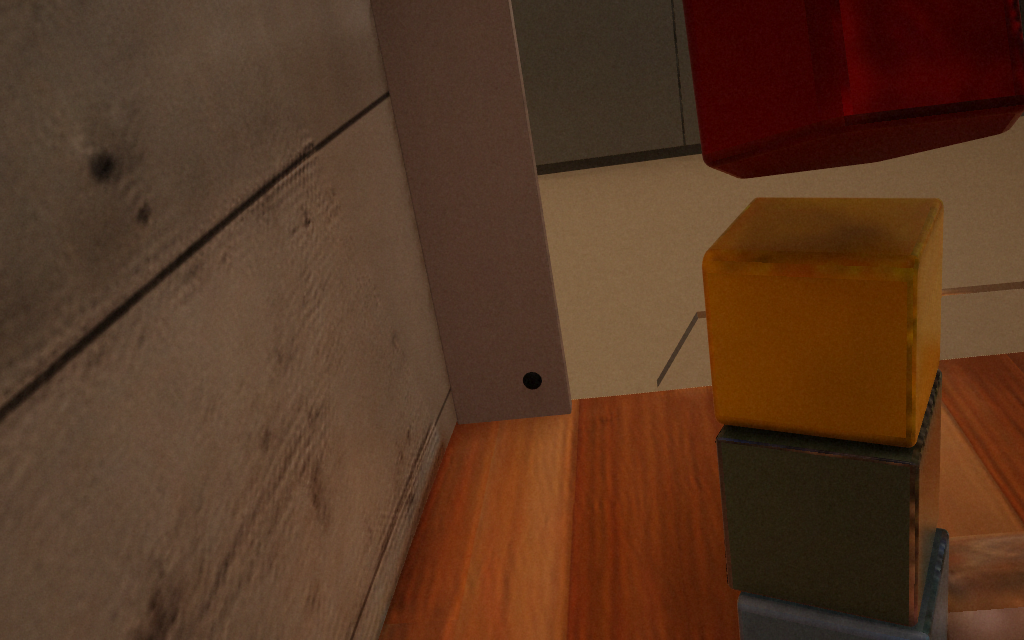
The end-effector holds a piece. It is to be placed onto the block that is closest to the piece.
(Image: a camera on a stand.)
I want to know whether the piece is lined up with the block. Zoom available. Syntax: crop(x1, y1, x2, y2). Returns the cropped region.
crop(474, 0, 1024, 550)
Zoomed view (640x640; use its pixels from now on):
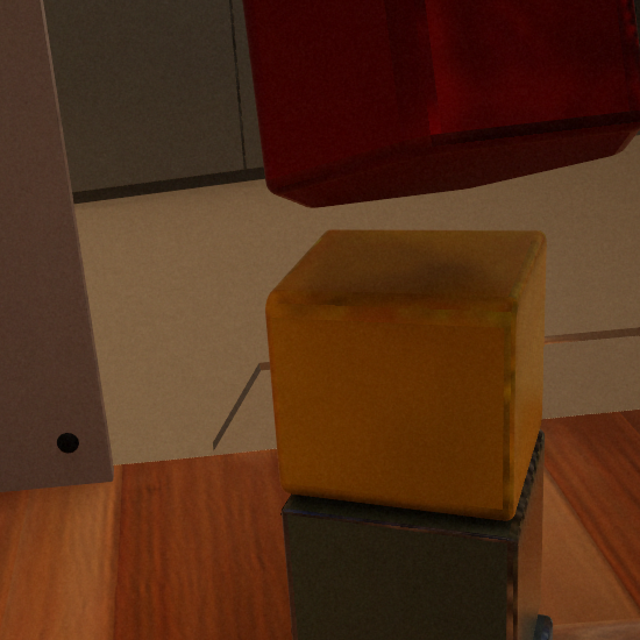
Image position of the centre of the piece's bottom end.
[450, 174]
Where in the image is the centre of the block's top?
[408, 259]
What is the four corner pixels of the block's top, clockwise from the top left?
[325, 225], [547, 225], [515, 303], [261, 295]
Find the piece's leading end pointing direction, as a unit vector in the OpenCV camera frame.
[0.13, 0.99, 0.01]
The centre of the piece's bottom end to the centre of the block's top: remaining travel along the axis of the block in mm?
14.0 mm
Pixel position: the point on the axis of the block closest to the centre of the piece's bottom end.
[404, 151]
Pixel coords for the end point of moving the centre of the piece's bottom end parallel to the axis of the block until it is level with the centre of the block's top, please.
[451, 292]
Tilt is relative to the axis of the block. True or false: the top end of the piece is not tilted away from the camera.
False
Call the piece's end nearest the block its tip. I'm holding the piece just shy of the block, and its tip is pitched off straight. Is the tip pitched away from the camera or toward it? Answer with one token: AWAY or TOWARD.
TOWARD
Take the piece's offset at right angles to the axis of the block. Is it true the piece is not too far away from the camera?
Yes
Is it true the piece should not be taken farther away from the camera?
No
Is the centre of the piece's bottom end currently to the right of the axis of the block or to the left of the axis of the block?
Right
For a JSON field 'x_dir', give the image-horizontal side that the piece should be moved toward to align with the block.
left
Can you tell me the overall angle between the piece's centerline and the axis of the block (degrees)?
22.3
